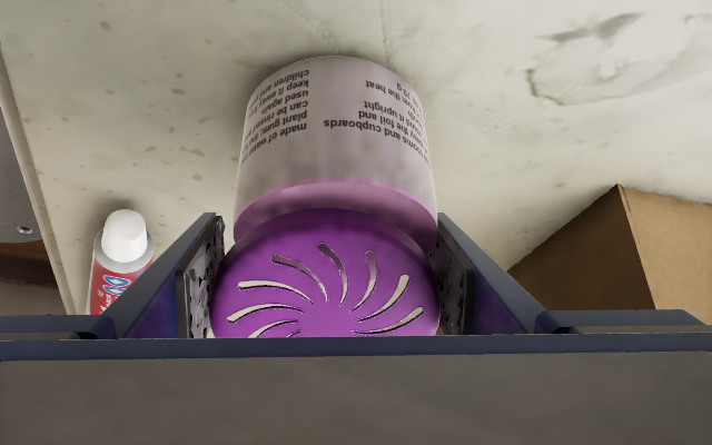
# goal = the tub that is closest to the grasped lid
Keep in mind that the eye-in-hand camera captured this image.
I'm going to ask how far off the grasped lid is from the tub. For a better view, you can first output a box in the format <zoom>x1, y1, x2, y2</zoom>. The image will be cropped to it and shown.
<zoom>100, 40, 470, 410</zoom>
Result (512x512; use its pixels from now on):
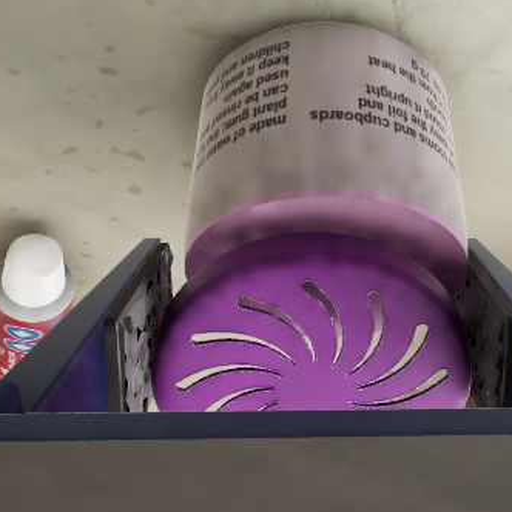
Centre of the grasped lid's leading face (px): (313, 363)
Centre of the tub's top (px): (327, 277)
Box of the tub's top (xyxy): [183, 196, 467, 336]
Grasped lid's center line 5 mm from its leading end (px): (313, 380)
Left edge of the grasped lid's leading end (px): (156, 366)
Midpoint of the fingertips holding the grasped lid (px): (312, 296)
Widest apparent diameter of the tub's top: 284 px
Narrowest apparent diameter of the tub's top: 140 px
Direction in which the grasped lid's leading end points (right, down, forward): [-0.05, -0.54, 0.84]
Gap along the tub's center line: 15 mm
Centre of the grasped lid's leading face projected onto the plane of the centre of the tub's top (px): (313, 297)
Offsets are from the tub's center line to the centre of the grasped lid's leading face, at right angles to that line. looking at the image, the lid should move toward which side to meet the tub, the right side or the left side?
the right side
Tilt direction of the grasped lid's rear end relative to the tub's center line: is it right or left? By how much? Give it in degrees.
Right, 1°
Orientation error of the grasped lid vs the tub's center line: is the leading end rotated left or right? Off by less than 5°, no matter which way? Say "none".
none
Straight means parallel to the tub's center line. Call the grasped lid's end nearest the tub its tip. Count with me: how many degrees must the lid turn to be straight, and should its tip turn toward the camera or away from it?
26 degrees, toward the camera.
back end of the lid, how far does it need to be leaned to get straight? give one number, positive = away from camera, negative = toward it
+26°
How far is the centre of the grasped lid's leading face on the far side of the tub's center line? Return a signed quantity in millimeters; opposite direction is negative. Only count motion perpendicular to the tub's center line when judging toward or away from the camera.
9
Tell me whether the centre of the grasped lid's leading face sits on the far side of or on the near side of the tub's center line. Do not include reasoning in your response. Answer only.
Far side
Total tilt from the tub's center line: 26°
